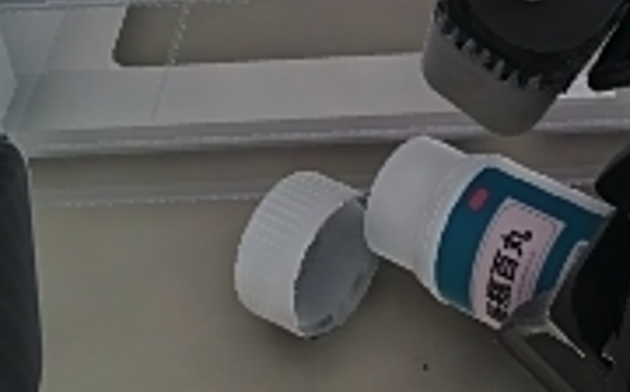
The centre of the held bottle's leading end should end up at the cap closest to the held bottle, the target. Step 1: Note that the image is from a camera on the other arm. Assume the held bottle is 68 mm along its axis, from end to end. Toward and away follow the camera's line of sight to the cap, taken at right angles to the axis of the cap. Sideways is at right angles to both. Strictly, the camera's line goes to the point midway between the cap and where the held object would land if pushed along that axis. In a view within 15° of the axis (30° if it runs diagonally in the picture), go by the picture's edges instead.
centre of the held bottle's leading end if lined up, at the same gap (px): (348, 270)
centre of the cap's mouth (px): (339, 266)
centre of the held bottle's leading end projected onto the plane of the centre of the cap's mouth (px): (394, 191)
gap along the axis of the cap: 2.8 mm

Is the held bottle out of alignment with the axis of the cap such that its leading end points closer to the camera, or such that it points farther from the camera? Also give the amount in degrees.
farther, 1°
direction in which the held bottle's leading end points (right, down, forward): [-0.82, -0.25, 0.52]

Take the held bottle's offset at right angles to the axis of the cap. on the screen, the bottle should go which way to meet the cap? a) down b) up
a

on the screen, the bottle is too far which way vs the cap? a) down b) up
b
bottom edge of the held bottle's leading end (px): (376, 253)
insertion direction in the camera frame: [-0.84, -0.23, 0.49]
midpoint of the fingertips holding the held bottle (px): (576, 279)
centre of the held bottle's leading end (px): (403, 194)

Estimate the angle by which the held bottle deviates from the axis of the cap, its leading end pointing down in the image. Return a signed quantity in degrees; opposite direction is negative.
-2

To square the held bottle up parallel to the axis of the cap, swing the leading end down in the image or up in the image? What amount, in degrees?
down, 2°
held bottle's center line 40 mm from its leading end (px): (537, 258)

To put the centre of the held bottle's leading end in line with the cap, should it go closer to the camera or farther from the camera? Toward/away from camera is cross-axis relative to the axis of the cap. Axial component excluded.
closer
